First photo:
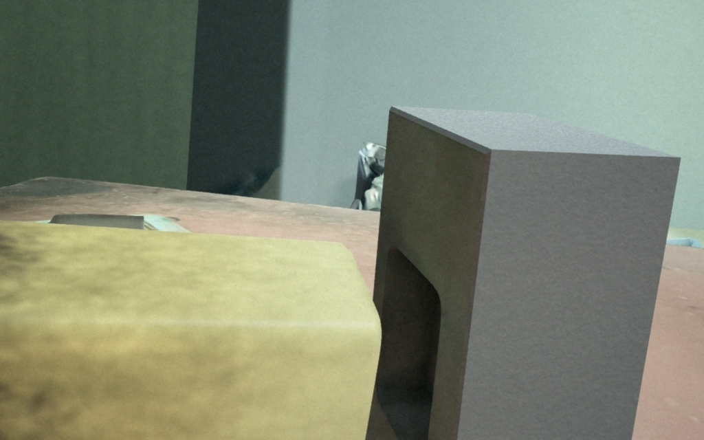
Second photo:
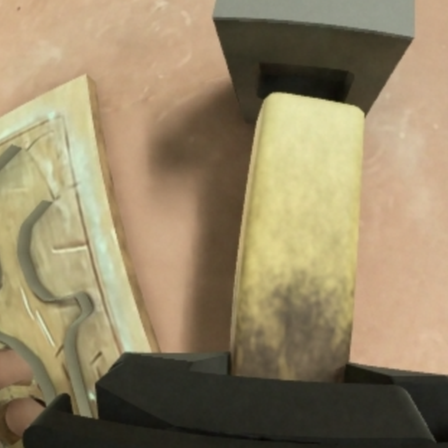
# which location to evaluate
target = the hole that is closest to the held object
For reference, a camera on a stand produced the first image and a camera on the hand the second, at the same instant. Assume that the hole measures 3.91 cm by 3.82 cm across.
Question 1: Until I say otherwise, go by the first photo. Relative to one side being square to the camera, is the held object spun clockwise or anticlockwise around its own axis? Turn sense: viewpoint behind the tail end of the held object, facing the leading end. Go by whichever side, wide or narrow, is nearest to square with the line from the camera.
clockwise
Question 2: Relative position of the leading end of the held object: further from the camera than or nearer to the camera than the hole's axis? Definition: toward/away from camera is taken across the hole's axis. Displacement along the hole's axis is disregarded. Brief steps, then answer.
The first photo: leading end at (355,357), hole at (404,352)
The second photo: leading end at (307,113), hole at (301,86)
Let g be the gap along the axis, d the offset away from the first photo's camera, and s the offset downward in the first photo
s ≈ 0.8 mm
In the first photo it looks 10.1 mm out along the axis: 0.95 g + 0.3 d = 10.1
In the second photo it looks 3.4 mm across the axis (right is positive): -0.91 d + 0.41 s = 3.4
Solving: g = 11.7 mm, d = -3.4 mm
So: nearer
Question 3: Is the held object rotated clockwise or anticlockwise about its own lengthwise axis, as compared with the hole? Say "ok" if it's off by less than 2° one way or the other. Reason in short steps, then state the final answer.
Across its leading end, its midline runs from (343,430) to (367,277)
Matched to the hole, that would run from (346,438) to (364,272)
So it's rolled about 9° clockwise
So: clockwise
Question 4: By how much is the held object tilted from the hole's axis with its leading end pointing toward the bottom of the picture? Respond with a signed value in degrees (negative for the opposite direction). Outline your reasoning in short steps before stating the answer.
Leading end at (355,357)
50 mm back along its center line: (99,356)
If it were straight, that would be at (99,362)
The difference has a component of 6.5 px toward the top of the picture
At about 5.35 px/mm, that's 6.5 / 5.35 = 1.2 mm
Its tail end leans asin(1.2 / 50) = 1° that way, so its leading end points toward the bottom of the picture
So: 1
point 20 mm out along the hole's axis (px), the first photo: (311,354)
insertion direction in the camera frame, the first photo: [0.97, 0.02, 0.24]
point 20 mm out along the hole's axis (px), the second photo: (296,133)
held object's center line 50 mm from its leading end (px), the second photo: (294,240)
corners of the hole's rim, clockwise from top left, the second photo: (250,61), (357,71), (342,107), (257,99)
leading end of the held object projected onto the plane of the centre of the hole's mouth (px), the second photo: (310,86)
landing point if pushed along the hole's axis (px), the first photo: (409,356)
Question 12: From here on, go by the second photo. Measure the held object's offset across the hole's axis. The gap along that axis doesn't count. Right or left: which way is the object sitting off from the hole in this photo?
right
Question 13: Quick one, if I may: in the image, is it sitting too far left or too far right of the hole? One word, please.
right
